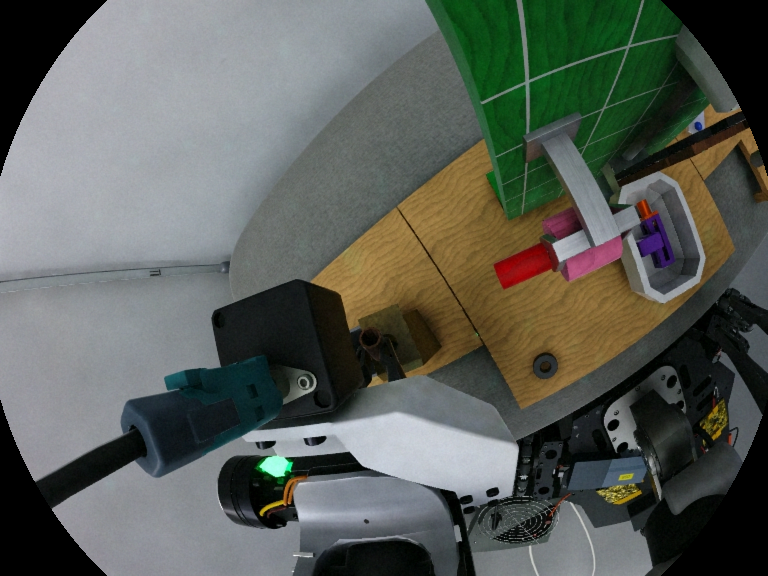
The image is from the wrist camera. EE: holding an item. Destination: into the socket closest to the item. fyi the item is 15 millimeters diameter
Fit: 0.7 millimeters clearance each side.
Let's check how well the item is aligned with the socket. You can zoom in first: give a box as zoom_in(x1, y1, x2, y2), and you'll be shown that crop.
zoom_in(340, 310, 440, 410)
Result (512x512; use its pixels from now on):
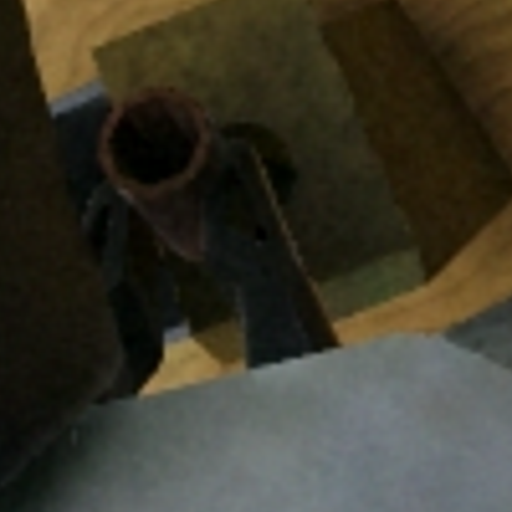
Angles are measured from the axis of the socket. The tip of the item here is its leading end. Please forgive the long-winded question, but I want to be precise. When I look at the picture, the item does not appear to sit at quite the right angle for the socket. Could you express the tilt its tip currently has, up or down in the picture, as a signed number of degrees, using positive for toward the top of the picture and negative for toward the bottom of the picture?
-2°
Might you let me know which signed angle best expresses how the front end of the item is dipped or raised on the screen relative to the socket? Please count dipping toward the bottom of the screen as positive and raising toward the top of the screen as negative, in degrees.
+2°
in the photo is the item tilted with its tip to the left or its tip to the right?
right
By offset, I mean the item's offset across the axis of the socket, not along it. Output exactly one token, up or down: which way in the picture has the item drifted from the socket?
down
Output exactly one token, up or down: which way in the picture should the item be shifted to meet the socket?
up
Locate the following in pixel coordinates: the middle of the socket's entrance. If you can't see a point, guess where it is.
[240, 174]
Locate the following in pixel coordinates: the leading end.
[211, 214]
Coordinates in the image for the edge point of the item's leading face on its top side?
[212, 167]
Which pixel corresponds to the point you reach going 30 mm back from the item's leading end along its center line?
[153, 140]
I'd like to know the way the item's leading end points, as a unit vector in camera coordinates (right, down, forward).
[0.24, 0.52, 0.82]
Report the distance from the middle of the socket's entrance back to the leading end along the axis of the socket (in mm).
2.3 mm
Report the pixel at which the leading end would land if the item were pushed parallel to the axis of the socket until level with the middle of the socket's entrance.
[214, 219]
